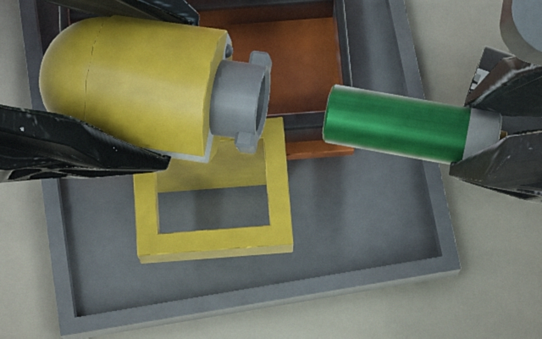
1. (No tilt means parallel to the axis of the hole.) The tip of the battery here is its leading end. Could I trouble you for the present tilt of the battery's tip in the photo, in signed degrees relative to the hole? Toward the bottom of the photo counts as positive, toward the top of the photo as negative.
-2°
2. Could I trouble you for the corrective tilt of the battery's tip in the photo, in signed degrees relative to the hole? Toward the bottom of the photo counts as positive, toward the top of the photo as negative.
+2°
